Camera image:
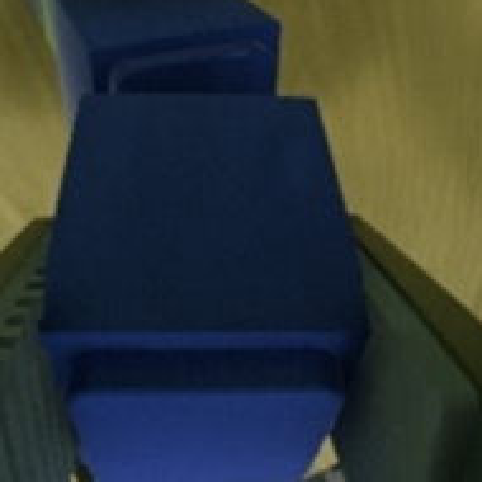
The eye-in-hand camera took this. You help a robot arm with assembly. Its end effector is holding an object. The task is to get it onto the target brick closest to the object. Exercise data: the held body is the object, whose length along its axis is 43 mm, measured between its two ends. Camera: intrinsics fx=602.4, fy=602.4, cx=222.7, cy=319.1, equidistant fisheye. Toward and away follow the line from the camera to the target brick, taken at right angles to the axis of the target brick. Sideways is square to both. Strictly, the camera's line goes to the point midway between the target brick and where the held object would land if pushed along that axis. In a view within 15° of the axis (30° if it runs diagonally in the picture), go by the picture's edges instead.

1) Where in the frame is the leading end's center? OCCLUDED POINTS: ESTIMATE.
(195, 180)

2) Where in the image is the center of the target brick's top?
(201, 133)

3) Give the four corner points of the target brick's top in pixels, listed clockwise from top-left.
(112, 73), (281, 47), (271, 183), (128, 217)

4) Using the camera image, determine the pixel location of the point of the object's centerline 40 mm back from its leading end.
(202, 423)

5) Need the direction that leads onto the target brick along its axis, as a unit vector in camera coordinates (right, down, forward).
[-0.38, -0.69, 0.62]

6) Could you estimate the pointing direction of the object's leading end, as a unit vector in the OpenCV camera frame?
[-0.05, -0.82, 0.58]

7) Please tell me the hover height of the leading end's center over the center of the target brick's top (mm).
9.5 mm

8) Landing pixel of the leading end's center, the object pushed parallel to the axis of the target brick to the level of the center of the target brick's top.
(175, 150)

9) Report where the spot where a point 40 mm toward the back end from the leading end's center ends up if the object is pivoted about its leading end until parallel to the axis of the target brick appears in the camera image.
(323, 379)

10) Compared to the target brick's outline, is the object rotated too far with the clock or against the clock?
with

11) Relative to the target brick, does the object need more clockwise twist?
No.

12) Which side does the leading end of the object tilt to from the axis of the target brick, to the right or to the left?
Right

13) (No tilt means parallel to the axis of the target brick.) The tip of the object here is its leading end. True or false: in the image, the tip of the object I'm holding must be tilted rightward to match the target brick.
False

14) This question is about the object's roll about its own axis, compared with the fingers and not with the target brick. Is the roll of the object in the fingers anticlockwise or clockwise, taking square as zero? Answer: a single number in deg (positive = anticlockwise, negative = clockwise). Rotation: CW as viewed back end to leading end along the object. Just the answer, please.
-1
